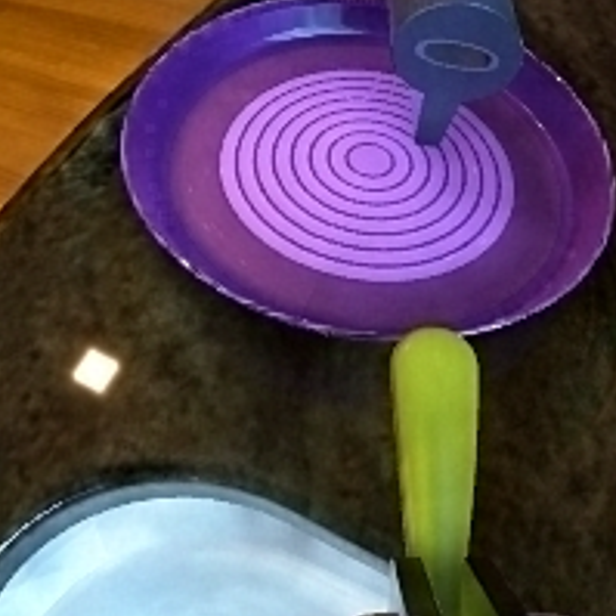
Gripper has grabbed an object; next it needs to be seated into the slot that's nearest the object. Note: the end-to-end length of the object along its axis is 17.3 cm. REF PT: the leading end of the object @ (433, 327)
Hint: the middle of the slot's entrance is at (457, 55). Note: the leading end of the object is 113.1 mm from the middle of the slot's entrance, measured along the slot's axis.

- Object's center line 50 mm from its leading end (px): (435, 520)
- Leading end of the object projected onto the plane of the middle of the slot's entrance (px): (418, 57)
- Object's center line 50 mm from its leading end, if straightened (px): (435, 513)

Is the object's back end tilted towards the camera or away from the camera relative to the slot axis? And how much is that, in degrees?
Away, 14 degrees

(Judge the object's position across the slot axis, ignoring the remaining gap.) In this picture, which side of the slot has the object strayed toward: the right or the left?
It has strayed toward the left.

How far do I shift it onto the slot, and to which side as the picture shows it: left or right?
13.6 mm to the right
